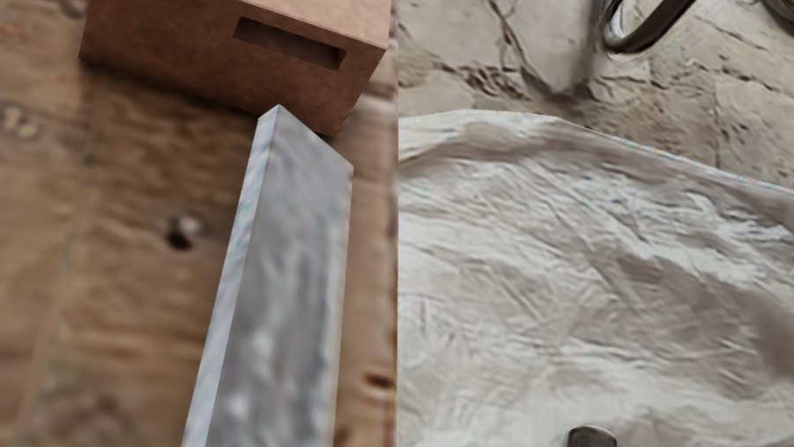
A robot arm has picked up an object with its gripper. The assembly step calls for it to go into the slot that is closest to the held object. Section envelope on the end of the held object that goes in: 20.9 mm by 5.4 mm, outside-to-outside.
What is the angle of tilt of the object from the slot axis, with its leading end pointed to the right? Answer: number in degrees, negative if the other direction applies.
1

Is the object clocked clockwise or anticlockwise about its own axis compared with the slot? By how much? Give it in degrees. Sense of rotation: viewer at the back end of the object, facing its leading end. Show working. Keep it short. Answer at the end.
Across its leading end, its midline runs from (273, 107) to (344, 172)
Matched to the slot, that would run from (260, 123) to (358, 158)
So it's rolled about 27° clockwise
Answer: clockwise, 27 degrees

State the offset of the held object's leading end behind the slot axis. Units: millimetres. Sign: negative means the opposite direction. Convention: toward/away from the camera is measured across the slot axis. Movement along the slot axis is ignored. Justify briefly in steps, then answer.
Leading end at (309, 141), slot at (290, 44)
Gap along the axis ≈ 19.5 mm
Pushed straight in, it lands at (319, 66)
Its miss has a component of 17.8 px away from the viewer
Scale that way ≈ 3.71 px/mm
Offset = 17.8 / 3.71 = 4.8 mm
Answer: 4.8

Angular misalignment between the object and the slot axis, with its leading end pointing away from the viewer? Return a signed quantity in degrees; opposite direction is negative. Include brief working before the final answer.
If it were straight, the object would be seen about 49° from end-on
It's seen about 39° from end-on
Its back end leans 49 - 39 = 10° toward the viewer, so its leading end points away from the viewer
Answer: 10
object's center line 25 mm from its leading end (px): (295, 235)
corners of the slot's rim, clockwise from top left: (240, 15), (347, 51), (337, 71), (232, 37)
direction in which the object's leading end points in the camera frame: [0.05, -0.66, 0.75]
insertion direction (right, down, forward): [0.06, -0.79, 0.62]
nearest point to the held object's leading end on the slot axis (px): (278, 119)
